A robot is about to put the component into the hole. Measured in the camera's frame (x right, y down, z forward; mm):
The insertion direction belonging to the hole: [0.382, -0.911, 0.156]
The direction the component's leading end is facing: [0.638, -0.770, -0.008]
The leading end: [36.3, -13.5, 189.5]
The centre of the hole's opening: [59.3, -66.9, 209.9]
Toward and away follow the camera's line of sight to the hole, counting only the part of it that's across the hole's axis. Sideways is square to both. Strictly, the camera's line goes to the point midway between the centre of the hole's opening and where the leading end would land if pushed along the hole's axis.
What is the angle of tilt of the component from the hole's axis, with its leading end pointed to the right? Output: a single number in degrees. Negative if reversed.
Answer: 18
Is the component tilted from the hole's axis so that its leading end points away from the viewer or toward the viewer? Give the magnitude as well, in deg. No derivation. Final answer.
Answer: 7 deg toward
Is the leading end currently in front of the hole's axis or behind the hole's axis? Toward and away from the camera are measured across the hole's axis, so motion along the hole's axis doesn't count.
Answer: in front
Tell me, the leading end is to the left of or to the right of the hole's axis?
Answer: right
